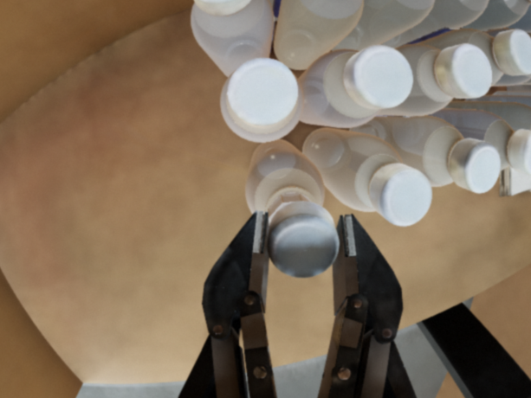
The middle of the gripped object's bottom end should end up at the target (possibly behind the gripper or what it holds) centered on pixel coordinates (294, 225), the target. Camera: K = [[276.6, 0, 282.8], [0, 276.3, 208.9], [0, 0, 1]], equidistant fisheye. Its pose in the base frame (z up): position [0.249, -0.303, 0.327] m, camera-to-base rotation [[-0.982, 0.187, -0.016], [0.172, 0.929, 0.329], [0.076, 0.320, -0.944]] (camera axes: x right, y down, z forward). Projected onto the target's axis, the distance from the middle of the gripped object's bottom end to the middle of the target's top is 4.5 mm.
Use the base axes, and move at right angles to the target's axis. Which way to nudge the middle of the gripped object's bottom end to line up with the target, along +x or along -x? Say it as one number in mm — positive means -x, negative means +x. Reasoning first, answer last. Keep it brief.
Move right ≈ -2.7 mm, along [-0.99, -0.14, 0.00]
Move farther from the camera ≈ -2.4 mm, along [-0.14, 0.99, 0.00]
x: -2.7 × -0.99 + -2.4 × -0.14 = 3.0 mm
Answer: -3.0
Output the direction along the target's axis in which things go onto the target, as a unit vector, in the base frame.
[0.00, 0.00, -1.00]
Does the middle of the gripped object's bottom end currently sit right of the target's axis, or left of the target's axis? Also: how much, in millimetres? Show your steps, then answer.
Leading end at (302, 231), target at (294, 225)
Gap along the axis ≈ 4.5 mm
Pushed straight on, it lands at (300, 228)
Its miss has a component of 5.4 px right
Scale that way ≈ 2.0 px/mm
Offset = 5.4 / 2.0 = 2.7 mm
Answer: right, 2.7 mm
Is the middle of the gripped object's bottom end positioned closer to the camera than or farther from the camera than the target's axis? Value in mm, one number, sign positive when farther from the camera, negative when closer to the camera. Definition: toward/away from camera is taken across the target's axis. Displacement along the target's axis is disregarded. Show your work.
Leading end at (302, 231), target at (294, 225)
Gap along the axis ≈ 4.5 mm
Pushed straight on, it lands at (300, 228)
Its miss has a component of 4.4 px farther from the camera
Scale that way ≈ 1.83 px/mm
Offset = 4.4 / 1.83 = 2.4 mm
Answer: 2.4
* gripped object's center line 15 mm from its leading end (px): (303, 246)
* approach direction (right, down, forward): [-0.08, -0.32, 0.94]
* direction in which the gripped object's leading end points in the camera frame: [0.02, -0.37, 0.93]
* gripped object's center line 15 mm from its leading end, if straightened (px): (306, 245)
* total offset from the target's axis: 3.6 mm
